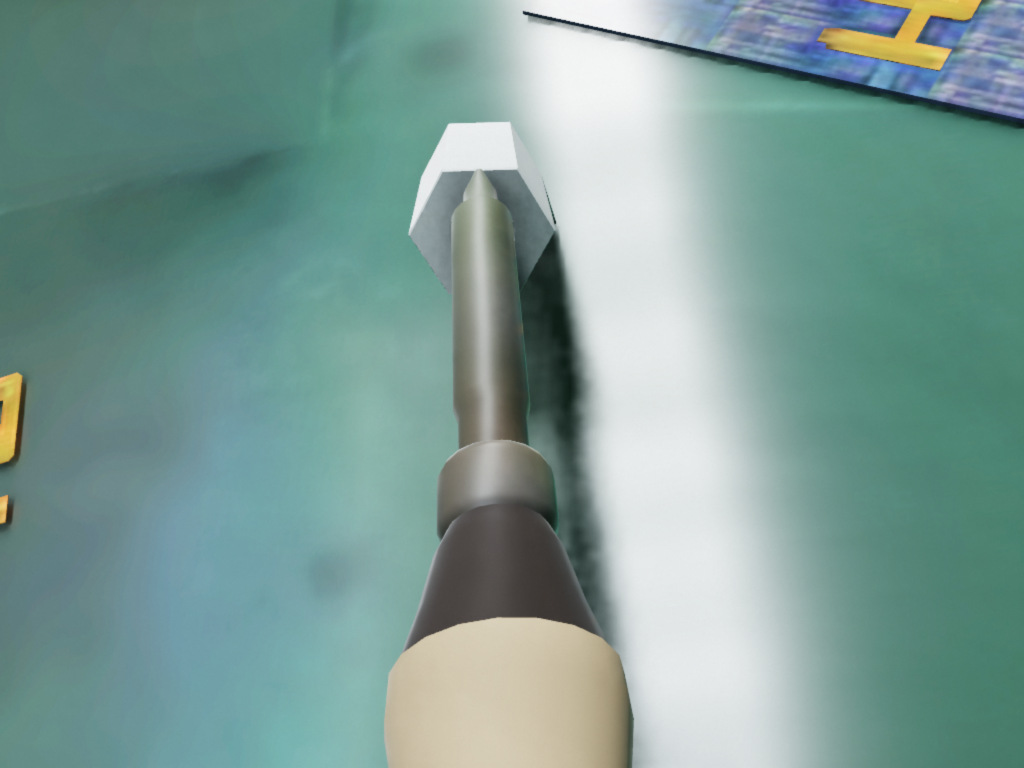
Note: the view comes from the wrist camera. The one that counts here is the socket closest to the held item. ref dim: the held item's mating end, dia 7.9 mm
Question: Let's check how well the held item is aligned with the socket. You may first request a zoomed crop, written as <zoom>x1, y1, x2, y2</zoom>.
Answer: <zoom>290, 0, 620, 330</zoom>
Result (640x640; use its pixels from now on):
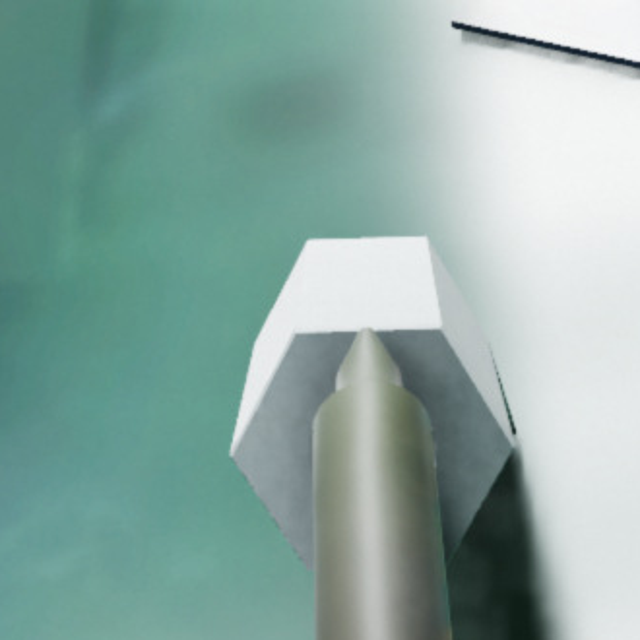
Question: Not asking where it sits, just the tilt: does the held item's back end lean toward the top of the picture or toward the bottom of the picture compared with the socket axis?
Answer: down
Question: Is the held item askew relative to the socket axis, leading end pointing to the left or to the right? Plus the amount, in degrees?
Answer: left, 1°
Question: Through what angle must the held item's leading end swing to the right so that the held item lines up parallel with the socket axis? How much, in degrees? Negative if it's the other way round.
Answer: 1
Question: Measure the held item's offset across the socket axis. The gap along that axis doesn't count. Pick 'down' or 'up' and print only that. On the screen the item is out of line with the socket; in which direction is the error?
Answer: up
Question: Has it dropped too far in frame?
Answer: No
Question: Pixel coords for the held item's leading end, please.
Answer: (366, 334)
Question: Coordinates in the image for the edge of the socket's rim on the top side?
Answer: (372, 388)
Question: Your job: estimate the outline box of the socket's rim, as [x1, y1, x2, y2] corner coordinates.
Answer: [308, 389, 436, 513]
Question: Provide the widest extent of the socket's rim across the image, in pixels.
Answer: 128 px
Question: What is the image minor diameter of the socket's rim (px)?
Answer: 124 px
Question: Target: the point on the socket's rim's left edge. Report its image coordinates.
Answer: (308, 453)
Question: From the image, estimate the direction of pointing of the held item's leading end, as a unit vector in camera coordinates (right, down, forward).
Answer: [-0.05, -0.69, 0.72]
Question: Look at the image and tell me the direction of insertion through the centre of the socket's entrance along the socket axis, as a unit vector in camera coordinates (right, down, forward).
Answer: [-0.03, -0.41, 0.91]
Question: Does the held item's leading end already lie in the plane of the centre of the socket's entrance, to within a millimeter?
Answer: yes
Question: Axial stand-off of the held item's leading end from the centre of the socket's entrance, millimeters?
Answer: 1 mm
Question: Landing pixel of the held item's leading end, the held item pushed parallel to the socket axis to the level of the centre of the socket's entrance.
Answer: (366, 331)
